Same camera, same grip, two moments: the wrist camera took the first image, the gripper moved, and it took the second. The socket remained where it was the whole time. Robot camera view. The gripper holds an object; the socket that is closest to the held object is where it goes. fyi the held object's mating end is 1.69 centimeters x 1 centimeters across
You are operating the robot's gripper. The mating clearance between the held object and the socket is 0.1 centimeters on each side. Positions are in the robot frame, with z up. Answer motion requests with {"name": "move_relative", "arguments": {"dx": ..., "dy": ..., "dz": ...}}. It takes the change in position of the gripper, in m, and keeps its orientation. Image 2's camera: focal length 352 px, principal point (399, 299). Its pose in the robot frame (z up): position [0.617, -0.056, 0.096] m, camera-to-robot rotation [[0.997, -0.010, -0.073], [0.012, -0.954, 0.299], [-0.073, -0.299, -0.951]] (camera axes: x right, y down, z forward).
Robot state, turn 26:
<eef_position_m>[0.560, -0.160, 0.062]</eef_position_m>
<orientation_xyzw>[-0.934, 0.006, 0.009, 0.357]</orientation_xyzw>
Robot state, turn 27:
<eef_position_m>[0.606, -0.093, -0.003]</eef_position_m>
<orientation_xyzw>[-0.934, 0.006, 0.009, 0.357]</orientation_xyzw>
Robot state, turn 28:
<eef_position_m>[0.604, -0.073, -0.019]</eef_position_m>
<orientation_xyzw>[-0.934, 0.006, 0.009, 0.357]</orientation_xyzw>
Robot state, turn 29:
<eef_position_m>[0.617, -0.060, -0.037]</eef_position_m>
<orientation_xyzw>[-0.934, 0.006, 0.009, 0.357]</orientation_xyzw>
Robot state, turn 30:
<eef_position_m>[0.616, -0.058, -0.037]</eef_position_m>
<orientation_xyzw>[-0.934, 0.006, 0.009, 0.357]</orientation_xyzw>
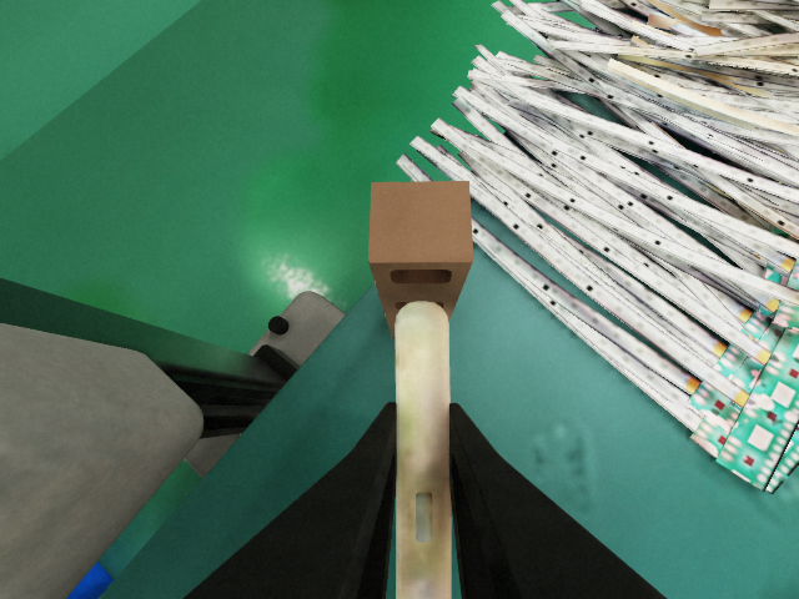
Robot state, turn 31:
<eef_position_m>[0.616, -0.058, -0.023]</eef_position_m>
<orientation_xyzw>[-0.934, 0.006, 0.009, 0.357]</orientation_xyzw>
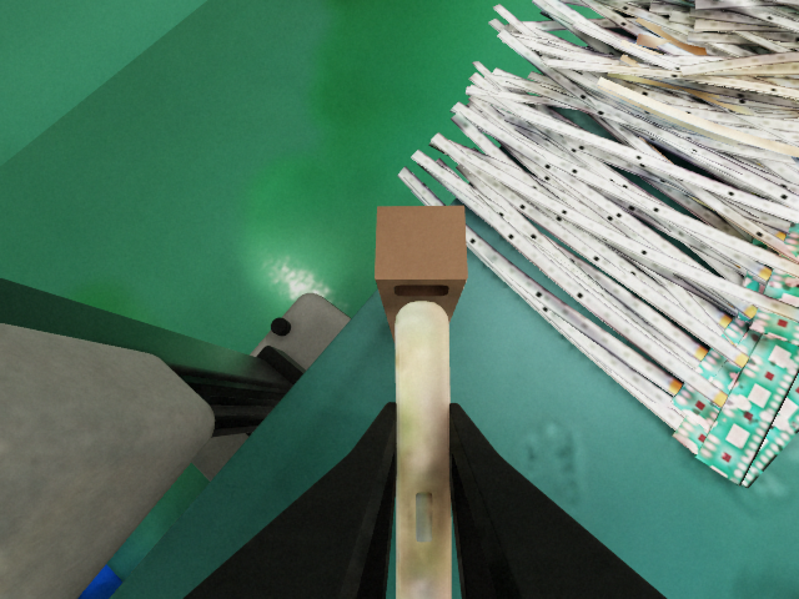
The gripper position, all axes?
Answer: [0.616, -0.058, -0.023]

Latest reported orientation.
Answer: [-0.934, 0.006, 0.009, 0.357]
